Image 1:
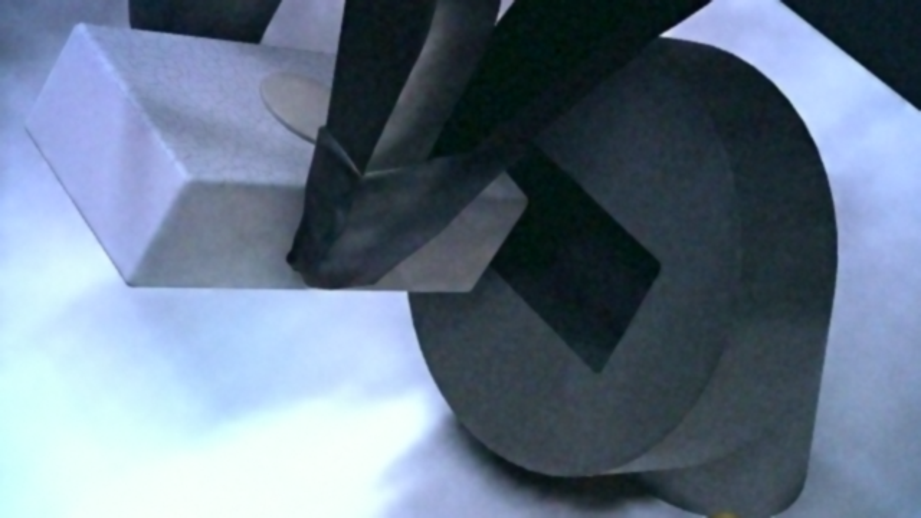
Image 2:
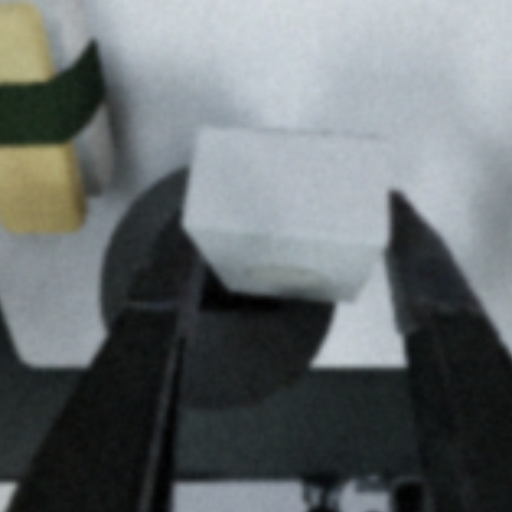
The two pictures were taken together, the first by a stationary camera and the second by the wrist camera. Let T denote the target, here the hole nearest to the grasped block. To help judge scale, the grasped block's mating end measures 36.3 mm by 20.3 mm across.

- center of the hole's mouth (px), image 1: (558,250)
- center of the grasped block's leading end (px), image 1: (443,176)
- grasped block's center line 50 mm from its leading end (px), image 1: (207,159)
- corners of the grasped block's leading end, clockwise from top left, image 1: (417,61), (533,201), (471,295), (361,153)
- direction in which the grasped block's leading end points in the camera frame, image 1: [0.70, 0.02, 0.71]
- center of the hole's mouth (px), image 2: (217,271)
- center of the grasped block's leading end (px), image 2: (292,261)
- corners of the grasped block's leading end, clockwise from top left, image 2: (235,221), (356,232), (355,305), (226,291)
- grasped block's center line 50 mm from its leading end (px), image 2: (289,211)
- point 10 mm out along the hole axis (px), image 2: (213,264)
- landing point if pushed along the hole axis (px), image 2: (293,266)
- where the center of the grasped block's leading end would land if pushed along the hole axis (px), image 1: (473,178)
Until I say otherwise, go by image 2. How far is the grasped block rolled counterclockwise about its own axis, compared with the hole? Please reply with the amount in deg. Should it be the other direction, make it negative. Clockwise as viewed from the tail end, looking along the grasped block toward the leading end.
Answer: -6
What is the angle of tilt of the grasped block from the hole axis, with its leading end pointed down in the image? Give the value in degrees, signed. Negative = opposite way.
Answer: 0
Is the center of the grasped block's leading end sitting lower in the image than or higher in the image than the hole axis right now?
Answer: higher
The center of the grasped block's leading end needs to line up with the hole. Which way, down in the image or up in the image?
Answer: down
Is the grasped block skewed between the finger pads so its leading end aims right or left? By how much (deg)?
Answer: right, 2°
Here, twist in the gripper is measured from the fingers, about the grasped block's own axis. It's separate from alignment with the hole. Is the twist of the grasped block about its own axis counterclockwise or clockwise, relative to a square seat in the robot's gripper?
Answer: clockwise
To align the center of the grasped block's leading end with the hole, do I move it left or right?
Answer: left
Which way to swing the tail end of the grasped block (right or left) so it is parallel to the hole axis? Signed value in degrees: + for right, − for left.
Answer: 0
